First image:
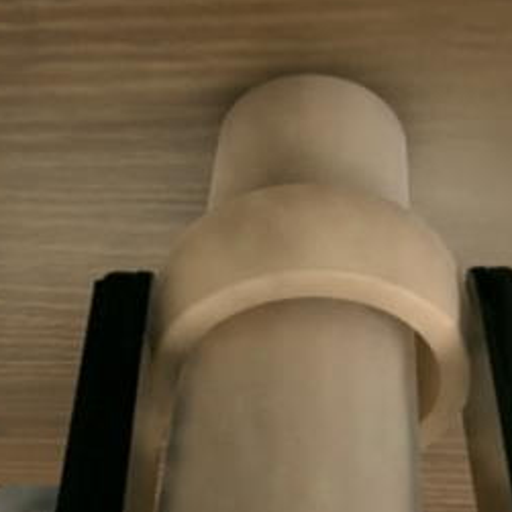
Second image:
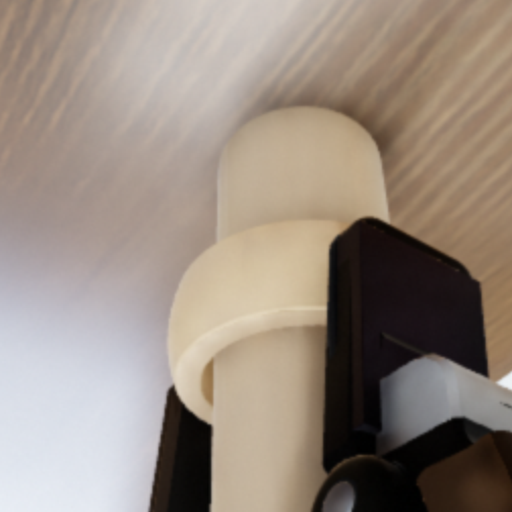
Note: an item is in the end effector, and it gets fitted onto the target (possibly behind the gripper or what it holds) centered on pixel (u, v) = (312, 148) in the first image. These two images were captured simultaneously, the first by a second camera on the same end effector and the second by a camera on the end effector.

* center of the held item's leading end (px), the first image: [307, 292]
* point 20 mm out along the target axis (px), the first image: [306, 240]
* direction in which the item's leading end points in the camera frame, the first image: [-0.02, -0.60, 0.80]
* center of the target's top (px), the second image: [299, 172]
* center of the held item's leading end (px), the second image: [303, 299]
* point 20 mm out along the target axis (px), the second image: [304, 254]
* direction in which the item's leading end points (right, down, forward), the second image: [-0.01, -0.83, 0.55]
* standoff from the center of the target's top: 29 mm
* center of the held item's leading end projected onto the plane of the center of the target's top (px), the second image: [296, 174]
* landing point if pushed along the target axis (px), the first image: [315, 150]

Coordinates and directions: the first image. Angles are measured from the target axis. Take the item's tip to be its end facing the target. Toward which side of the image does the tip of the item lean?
Left

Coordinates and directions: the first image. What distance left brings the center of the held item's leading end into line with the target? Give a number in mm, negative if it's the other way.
1

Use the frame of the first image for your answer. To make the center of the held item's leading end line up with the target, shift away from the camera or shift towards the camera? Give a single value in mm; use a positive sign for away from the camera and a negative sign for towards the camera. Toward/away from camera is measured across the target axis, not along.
0

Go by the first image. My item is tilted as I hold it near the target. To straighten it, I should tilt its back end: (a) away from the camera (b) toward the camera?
a

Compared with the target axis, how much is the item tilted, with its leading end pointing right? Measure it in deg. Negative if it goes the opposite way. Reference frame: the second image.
0.7

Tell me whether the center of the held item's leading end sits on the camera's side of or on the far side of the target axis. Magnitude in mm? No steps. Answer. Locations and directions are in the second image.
0 mm
